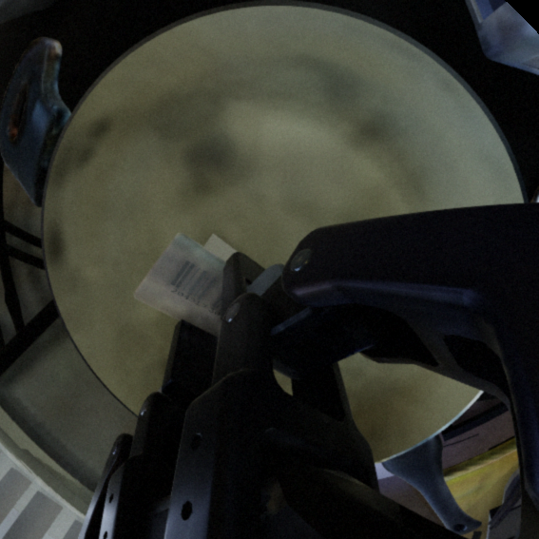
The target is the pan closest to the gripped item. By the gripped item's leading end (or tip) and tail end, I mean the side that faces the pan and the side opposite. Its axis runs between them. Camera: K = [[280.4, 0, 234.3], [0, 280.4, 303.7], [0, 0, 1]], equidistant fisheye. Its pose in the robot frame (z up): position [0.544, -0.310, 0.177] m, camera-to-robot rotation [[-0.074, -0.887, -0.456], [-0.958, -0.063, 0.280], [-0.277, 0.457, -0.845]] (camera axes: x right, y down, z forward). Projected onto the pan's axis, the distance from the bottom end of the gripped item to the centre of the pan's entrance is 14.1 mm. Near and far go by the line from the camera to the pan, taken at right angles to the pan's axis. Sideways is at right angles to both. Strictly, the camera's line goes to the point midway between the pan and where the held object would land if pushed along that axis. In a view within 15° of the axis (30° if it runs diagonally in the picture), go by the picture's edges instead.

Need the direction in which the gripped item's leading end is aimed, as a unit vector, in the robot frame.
[0.17, 0.36, -0.92]
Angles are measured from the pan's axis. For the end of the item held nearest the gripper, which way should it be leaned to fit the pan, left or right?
left
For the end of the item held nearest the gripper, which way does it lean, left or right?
right
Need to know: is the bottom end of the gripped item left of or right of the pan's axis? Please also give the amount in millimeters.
left, 8.4 mm
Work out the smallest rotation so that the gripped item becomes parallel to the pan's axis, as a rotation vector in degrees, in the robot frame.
[-21, 10, 0]
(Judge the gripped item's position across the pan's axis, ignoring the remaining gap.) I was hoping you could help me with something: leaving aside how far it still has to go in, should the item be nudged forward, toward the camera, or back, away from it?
back
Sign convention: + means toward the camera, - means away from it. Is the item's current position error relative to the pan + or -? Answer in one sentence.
The error is +.
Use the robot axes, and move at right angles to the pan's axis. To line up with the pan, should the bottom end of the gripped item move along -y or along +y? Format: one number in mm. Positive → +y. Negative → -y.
-3.0
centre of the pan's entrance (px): (251, 319)
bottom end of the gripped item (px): (234, 308)
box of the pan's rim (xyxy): [44, 8, 528, 473]
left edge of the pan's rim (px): (44, 211)
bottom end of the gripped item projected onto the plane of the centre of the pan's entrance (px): (243, 293)
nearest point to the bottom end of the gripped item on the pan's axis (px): (243, 336)
